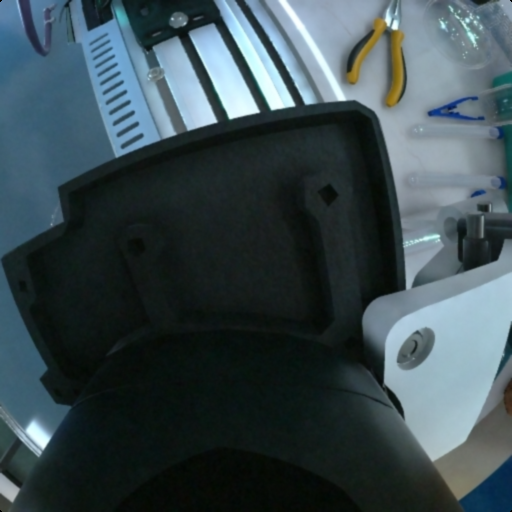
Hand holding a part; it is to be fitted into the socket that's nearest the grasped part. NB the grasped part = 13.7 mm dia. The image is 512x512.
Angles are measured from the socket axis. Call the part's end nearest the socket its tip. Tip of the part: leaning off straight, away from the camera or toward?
Toward
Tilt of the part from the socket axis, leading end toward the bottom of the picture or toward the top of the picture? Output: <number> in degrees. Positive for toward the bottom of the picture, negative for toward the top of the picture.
+3.5
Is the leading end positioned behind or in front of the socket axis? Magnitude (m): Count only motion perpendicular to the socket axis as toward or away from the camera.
in front, 0.0011 m
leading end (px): [433, 236]
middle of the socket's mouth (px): [452, 229]
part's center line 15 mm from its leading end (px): [413, 242]
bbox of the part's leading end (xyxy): [426, 225, 440, 248]
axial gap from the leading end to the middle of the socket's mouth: 0.0198 m
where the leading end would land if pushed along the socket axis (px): [453, 228]
